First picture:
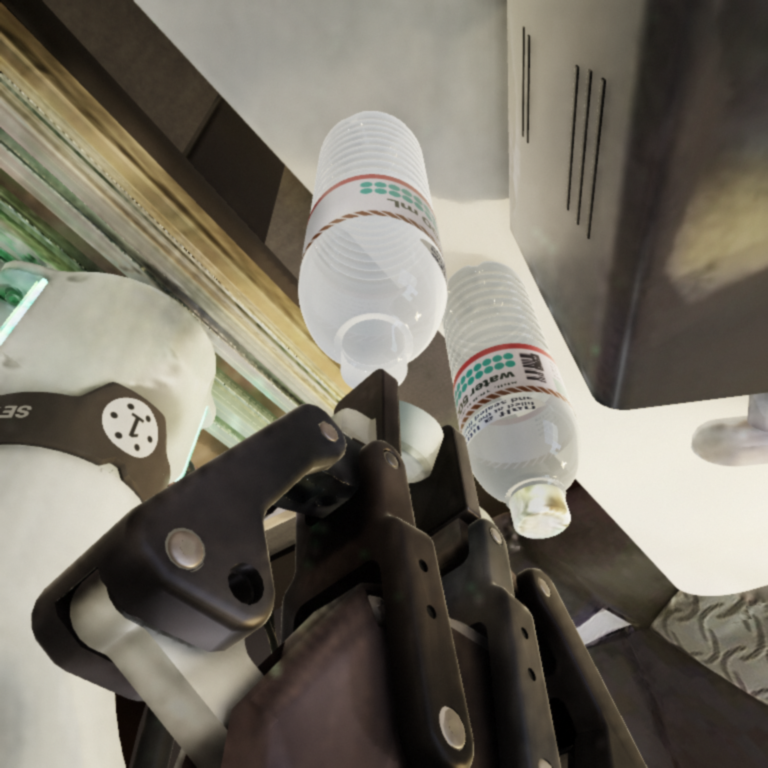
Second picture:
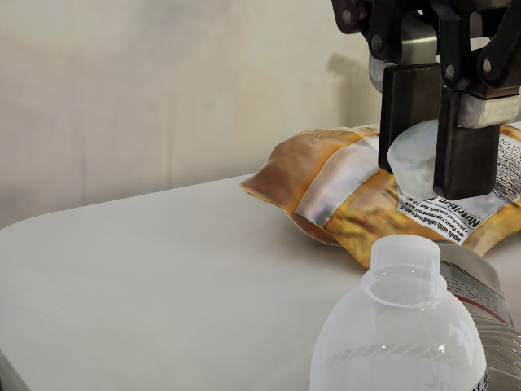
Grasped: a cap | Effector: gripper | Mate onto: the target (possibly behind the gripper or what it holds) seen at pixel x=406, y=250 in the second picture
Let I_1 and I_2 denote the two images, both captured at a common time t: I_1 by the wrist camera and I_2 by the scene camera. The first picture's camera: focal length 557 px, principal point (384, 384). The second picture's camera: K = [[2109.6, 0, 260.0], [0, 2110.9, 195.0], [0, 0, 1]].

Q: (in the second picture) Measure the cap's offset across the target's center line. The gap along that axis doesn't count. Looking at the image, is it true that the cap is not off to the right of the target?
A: No

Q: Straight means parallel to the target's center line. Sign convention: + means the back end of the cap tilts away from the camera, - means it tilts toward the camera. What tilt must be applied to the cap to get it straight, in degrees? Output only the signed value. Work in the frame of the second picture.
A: +10

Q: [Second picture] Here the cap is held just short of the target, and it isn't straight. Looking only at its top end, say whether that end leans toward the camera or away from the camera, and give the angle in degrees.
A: Toward the camera, 10°

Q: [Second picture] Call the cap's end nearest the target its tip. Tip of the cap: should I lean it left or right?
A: Left.

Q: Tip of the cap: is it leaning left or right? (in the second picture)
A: Right.

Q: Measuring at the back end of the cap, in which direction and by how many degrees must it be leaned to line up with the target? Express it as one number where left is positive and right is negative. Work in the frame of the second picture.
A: -23°

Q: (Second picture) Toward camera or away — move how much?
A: 1.9 mm toward the camera.

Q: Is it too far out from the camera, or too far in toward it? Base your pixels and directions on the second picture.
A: Too far out from the camera, 1.9 mm.
